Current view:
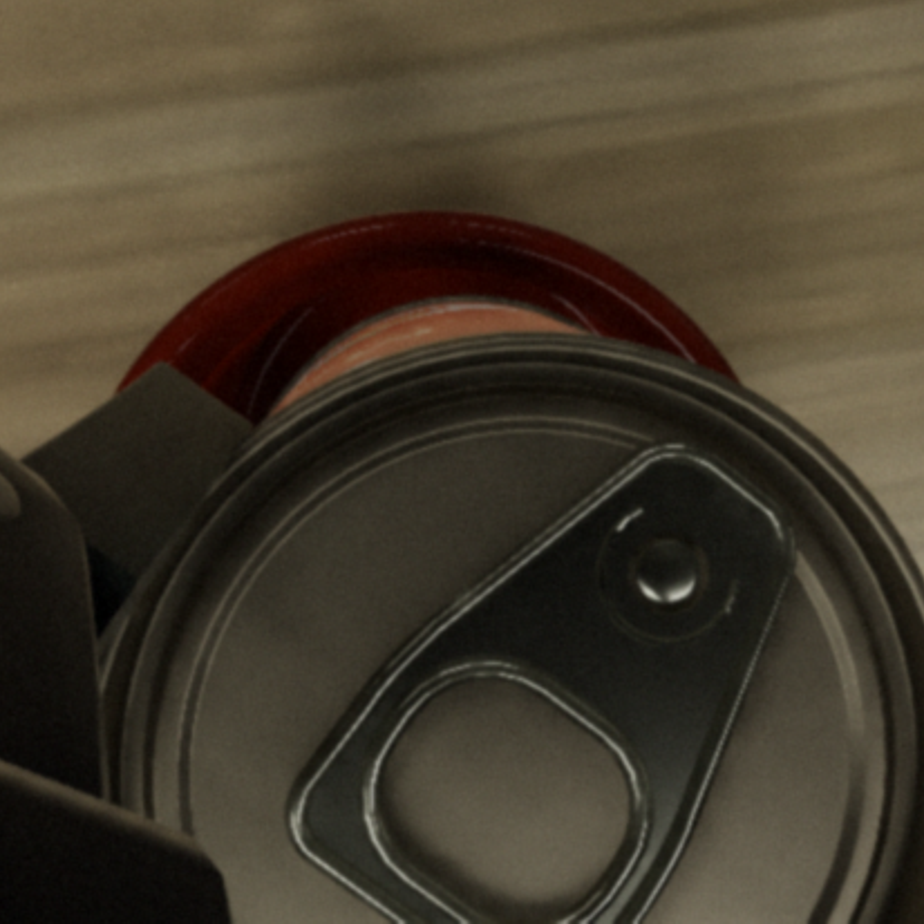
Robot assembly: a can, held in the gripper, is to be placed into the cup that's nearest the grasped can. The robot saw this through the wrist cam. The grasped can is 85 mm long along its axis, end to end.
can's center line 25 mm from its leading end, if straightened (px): (466, 581)
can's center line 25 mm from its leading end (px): (477, 563)
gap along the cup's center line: 8.5 mm
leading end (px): (466, 518)
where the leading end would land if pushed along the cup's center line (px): (466, 501)
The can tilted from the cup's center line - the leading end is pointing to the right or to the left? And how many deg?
3° left
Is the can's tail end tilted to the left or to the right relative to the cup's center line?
right
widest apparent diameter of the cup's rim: 665 px
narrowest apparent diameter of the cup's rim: 646 px
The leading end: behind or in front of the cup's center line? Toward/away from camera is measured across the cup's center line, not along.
in front
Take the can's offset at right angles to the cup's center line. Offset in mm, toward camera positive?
9.8 mm
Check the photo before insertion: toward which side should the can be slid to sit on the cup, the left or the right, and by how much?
The left, 3.8 mm
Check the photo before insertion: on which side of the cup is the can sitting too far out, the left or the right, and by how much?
The right, 3.8 mm
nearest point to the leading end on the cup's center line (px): (430, 598)
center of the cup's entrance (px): (432, 577)
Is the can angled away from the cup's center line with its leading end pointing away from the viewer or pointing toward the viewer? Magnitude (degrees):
4° away
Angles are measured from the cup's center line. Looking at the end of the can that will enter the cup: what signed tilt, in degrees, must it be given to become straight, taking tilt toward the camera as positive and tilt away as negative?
4°
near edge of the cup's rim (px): (448, 246)
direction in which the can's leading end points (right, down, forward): [-0.09, 0.03, 1.00]
